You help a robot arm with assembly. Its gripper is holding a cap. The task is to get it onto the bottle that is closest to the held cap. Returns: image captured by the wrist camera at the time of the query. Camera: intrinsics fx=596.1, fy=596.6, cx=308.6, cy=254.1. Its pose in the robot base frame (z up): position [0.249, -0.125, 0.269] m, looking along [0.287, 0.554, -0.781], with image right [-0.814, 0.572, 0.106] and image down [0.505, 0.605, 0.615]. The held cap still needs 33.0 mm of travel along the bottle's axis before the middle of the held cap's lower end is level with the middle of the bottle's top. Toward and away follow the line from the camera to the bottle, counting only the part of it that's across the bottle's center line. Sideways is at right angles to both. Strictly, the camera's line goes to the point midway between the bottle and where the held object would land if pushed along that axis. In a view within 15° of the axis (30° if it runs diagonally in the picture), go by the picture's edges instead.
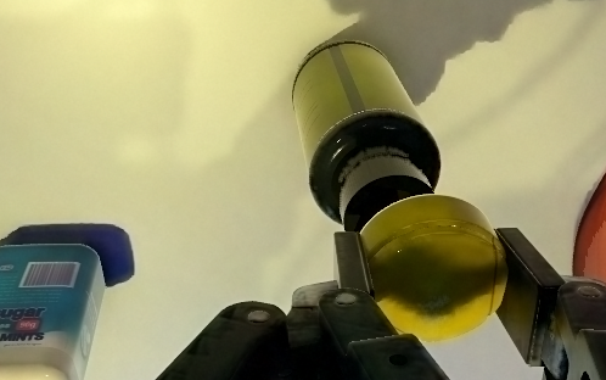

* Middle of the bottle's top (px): [390, 216]
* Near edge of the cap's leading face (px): [403, 199]
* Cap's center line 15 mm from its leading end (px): [433, 288]
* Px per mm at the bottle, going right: 3.0
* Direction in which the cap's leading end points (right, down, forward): [-0.03, -0.64, 0.77]
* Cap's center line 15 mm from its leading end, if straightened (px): [437, 287]
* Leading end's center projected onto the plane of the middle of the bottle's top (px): [397, 190]
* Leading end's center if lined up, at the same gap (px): [414, 280]

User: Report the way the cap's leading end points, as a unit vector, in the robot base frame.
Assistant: [-0.07, 0.02, -1.00]

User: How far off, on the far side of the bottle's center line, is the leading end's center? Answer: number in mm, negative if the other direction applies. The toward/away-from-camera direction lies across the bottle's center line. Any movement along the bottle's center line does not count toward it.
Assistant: -9

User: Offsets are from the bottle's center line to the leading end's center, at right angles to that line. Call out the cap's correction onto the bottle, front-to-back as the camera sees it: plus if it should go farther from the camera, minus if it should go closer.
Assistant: +9 mm

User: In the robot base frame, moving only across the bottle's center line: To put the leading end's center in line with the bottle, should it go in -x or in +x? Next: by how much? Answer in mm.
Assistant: +x, 7 mm

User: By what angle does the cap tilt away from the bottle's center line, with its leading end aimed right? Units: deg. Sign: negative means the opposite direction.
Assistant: 4

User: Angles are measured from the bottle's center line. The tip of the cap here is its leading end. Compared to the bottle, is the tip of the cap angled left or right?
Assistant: Right.

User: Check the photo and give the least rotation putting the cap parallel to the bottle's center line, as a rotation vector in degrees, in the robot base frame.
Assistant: [-1, -4, 0]
